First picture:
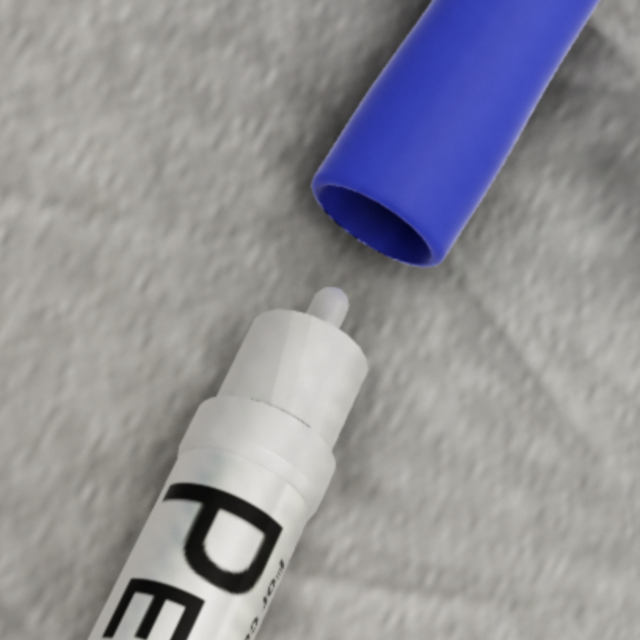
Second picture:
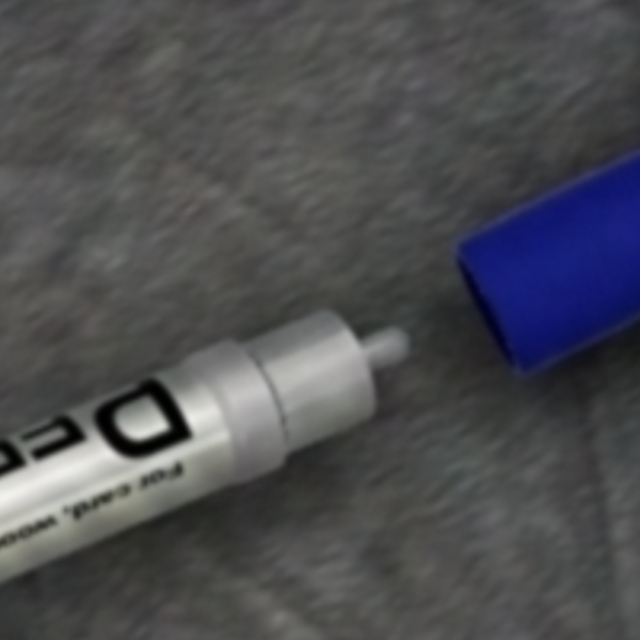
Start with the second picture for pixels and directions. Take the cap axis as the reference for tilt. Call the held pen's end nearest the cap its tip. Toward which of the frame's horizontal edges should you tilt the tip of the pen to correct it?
Toward the top edge
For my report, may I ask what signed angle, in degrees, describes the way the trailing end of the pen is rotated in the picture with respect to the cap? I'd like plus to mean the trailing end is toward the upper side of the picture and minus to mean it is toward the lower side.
+4°
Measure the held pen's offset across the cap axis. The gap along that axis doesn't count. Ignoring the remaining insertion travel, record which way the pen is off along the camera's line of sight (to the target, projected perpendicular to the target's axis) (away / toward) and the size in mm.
Toward, 2 mm
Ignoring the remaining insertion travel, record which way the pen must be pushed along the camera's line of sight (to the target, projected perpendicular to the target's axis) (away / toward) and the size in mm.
Away, 2 mm
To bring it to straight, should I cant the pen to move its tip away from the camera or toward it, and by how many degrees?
Tip toward the camera, 16°
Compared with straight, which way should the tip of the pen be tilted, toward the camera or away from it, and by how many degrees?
Toward the camera, 16°
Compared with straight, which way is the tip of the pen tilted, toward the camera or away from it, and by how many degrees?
Away from the camera, 16°
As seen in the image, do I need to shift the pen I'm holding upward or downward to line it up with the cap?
downward
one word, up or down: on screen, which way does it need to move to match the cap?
down
